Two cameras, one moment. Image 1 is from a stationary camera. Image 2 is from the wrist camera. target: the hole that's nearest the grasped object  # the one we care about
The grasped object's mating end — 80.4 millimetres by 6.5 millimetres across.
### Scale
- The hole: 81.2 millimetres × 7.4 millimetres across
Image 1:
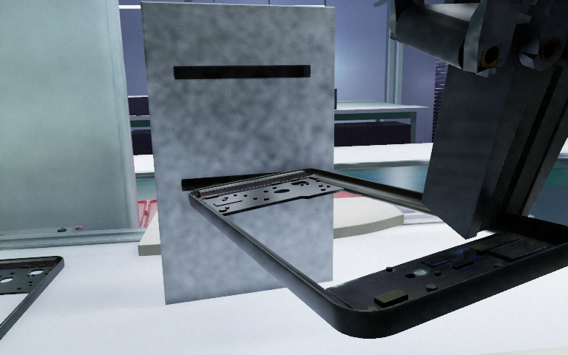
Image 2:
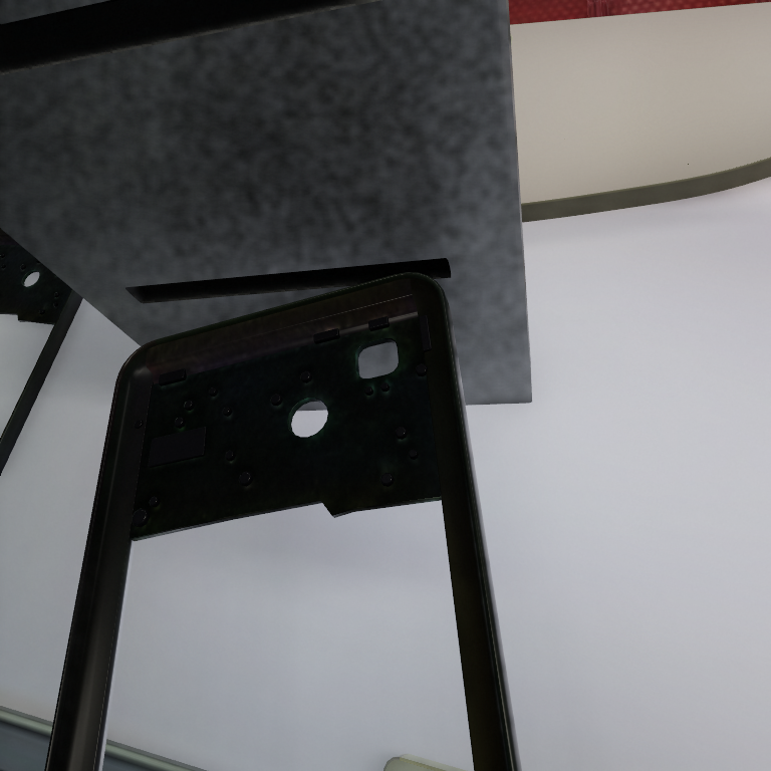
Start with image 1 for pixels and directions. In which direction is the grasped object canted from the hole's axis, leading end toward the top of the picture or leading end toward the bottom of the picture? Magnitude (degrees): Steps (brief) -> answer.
Leading end at x=251, y=183
50 mm back along its center line: x=286, y=197
If it were straight, that would be at x=271, y=205
The difference has a component of 6.5 px toward the top of the picture
At about 1.96 px/mm, that's 6.5 / 1.96 = 3.3 mm
Its back end leans asin(3.3 / 50) = 4° that way, so its leading end points toward the bottom of the picture
So: down, 4 degrees

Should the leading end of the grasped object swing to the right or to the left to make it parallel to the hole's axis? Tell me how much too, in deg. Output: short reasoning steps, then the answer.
Leading end at x=251, y=183
50 mm back along its center line: x=286, y=197
If it were straight, that would be at x=271, y=205
The difference has a component of 15.1 px to the right
At about 1.97 px/mm, that's 15.1 / 1.97 = 7.7 mm
Its back end leans asin(7.7 / 50) = 9° that way, so its leading end points to the left
So: right, 9 degrees

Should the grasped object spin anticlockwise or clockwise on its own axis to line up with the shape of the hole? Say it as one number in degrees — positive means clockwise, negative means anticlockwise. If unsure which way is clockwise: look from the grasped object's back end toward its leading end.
5
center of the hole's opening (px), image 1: x=248, y=180
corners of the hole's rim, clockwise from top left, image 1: x=181, y=179, x=311, y=169, x=311, y=181, x=181, y=191
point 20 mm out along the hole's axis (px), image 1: x=255, y=187
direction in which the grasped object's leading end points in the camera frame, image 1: [-0.41, -0.13, 0.90]
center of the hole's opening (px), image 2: x=280, y=282
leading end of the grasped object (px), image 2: x=275, y=314
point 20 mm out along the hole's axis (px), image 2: x=268, y=356
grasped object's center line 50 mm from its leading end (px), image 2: x=270, y=523
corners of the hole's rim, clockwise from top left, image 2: x=123, y=287, x=447, y=257, x=452, y=277, x=141, y=303
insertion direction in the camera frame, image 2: [0.07, -0.90, 0.43]
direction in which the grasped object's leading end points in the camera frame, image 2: [-0.07, -0.85, 0.52]
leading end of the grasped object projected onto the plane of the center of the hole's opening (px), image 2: x=281, y=282
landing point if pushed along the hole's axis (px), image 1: x=248, y=180

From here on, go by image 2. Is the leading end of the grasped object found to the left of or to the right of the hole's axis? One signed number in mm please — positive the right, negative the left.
0.1
